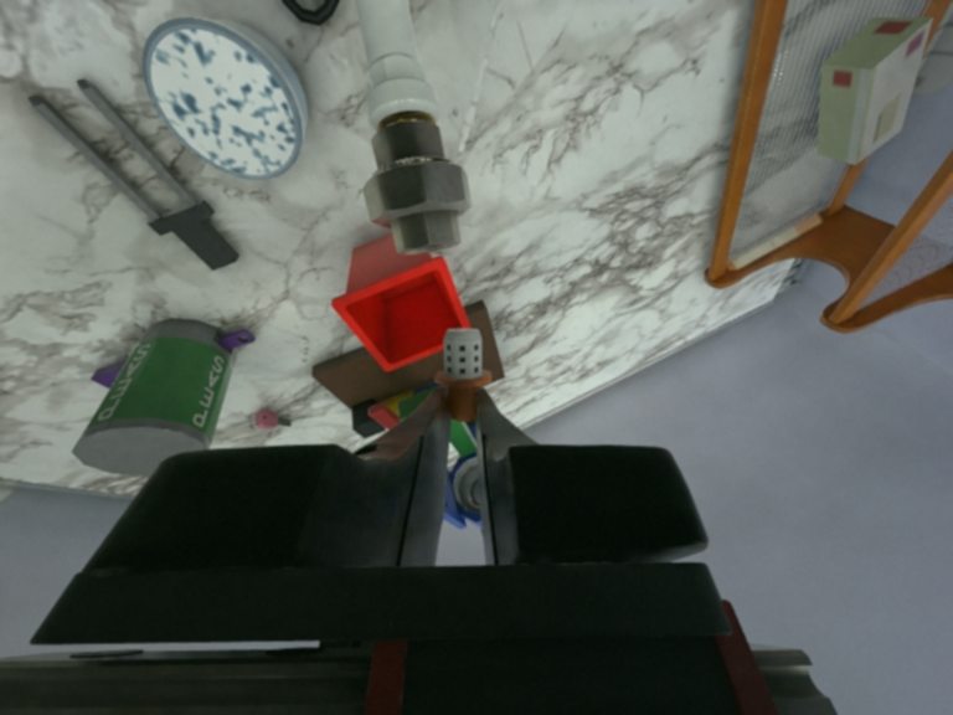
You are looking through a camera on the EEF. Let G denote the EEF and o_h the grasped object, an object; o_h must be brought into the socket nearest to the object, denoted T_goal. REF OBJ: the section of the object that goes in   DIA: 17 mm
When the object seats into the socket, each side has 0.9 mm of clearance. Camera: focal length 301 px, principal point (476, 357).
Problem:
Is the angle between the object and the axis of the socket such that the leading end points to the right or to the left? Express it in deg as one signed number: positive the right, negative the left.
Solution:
+10
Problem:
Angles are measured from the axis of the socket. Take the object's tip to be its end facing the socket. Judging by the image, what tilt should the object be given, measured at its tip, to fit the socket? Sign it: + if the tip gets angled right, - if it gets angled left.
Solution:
-10°
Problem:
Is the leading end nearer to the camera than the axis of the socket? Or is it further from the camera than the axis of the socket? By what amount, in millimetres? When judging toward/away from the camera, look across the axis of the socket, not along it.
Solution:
Can't tell exactly from this view: probably between 27.0 mm nearer and 0.0 mm. A closer look or another angle would help.
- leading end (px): (462, 330)
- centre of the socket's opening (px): (430, 249)
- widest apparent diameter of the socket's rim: 44 px
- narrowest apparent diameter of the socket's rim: 3 px
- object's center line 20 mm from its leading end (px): (463, 373)
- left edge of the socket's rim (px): (408, 253)
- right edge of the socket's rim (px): (452, 245)
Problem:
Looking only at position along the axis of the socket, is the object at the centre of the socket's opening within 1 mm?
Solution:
no
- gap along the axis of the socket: 36.4 mm
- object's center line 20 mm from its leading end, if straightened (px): (470, 371)
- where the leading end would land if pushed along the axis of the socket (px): (447, 246)
